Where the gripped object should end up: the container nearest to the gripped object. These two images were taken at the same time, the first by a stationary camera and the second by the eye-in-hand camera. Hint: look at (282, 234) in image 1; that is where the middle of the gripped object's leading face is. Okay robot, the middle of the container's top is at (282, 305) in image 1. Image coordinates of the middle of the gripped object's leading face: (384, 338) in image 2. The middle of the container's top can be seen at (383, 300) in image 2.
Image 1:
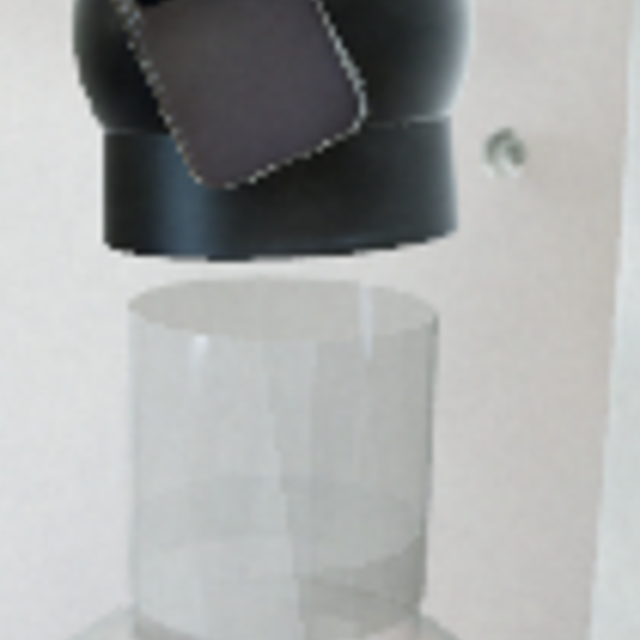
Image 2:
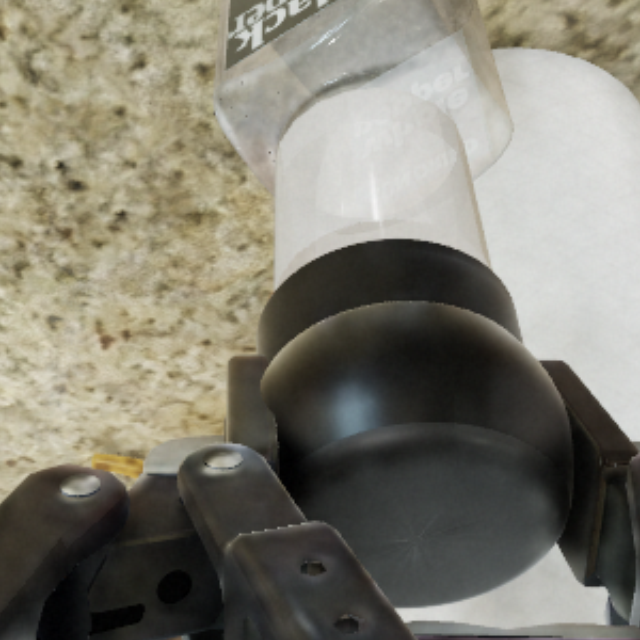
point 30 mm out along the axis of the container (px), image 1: (288, 83)
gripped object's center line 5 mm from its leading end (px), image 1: (280, 197)
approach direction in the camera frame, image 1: [-0.03, 0.99, 0.10]
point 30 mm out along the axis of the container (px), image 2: (397, 428)
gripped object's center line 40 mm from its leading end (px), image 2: (413, 521)
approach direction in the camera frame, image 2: [0.03, -0.71, 0.71]
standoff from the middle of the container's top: 9.8 mm
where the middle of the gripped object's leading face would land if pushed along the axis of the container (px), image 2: (380, 299)
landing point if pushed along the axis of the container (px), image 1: (280, 306)

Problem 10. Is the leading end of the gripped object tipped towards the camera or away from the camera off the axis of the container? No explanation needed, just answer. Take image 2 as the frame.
away

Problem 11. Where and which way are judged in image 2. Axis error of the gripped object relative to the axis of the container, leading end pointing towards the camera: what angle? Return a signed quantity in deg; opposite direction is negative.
-3.9
